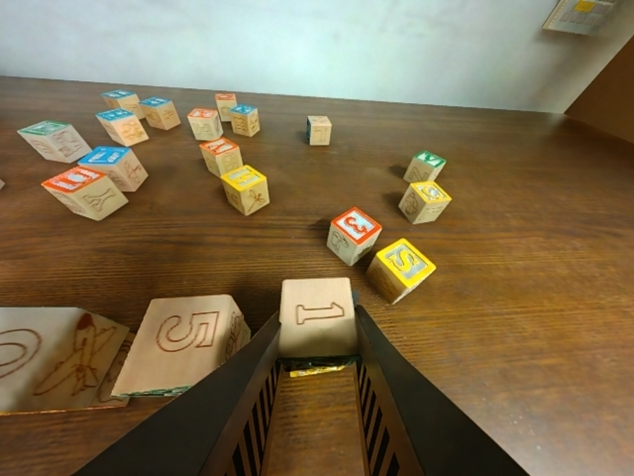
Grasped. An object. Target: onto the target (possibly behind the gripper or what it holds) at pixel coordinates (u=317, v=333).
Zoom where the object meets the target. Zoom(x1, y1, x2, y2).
zoom(230, 270, 360, 400)
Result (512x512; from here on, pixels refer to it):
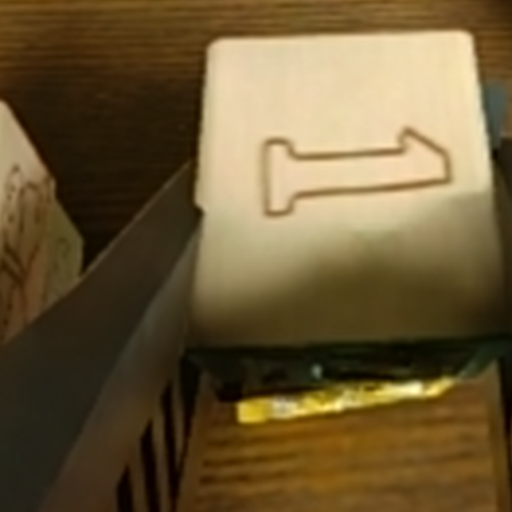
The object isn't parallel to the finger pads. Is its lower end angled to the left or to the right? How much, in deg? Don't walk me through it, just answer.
0°
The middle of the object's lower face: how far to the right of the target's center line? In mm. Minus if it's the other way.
-0.2
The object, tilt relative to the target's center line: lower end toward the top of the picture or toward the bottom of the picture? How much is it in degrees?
0°
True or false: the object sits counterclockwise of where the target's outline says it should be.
False.
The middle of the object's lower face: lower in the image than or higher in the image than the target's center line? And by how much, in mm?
0.2 mm lower
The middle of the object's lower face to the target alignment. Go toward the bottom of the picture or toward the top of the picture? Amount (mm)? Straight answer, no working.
0.2 mm up
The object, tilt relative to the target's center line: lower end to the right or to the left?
right
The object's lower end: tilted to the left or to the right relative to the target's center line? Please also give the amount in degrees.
6° right
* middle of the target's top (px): [346, 251]
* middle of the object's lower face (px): [347, 246]
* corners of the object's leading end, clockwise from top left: [239, 135], [447, 127], [477, 380], [225, 390]
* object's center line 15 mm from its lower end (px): [345, 212]
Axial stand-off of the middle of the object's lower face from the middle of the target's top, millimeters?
Unclear when looking along the axis: roughly 0 to 6 mm. A side view would settle it.
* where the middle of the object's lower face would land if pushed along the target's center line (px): [345, 252]
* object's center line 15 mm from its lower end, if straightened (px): [359, 212]
